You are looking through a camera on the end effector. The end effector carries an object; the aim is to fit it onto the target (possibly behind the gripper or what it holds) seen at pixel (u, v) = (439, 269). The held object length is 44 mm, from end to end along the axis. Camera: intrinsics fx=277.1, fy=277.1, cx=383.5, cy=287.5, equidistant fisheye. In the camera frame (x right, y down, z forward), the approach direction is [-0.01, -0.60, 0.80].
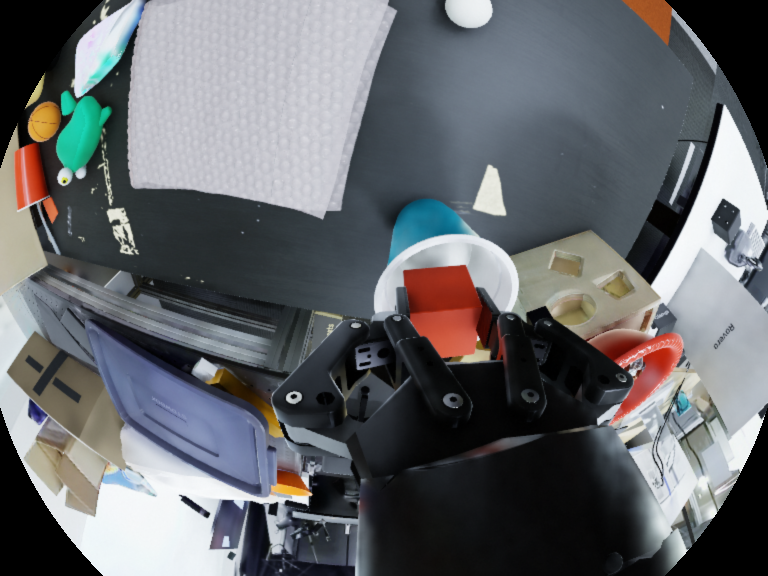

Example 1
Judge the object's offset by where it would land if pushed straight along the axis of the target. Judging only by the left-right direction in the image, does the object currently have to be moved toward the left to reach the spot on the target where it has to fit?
No
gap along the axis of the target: 24.1 mm
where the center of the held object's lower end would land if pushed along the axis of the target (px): (430, 273)
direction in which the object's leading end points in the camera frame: [0.01, -0.61, 0.79]
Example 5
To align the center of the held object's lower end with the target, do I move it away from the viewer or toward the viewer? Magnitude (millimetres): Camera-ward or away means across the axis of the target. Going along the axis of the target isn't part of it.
toward, 1.2 mm
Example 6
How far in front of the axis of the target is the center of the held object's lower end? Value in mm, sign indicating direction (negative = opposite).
-1.2
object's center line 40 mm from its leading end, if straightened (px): (444, 331)
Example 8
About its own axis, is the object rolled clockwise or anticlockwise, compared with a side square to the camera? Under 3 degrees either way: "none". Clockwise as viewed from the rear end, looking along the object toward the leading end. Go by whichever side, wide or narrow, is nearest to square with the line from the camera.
clockwise
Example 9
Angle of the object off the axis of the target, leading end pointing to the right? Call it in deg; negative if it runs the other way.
1
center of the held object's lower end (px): (435, 291)
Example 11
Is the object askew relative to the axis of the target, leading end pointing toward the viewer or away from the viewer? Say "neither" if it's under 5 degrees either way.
neither
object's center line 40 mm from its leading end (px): (443, 332)
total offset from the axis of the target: 8.3 mm
